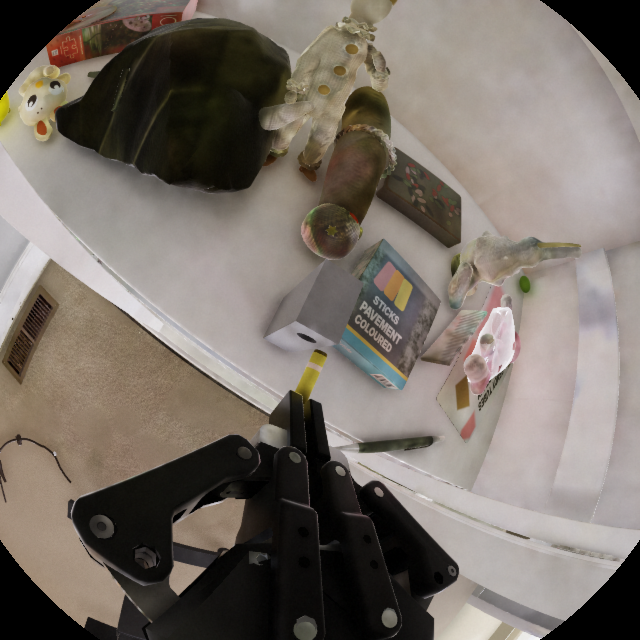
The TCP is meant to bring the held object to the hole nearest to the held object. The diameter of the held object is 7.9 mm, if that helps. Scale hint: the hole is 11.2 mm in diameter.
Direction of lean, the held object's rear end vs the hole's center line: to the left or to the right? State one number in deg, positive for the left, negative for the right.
0.4
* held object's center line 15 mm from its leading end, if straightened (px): (309, 377)
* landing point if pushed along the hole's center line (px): (323, 347)
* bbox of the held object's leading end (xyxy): [314, 348, 327, 355]
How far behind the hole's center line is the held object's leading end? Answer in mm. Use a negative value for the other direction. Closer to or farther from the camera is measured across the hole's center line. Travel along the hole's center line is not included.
2.8
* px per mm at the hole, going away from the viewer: 0.5
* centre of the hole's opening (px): (306, 338)
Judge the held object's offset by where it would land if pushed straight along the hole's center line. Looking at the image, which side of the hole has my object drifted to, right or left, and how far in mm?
Right, 10.0 mm
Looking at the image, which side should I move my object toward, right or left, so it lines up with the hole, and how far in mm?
Left, 10.0 mm
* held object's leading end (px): (321, 351)
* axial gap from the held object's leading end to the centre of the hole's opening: 2.9 mm
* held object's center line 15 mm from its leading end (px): (309, 377)
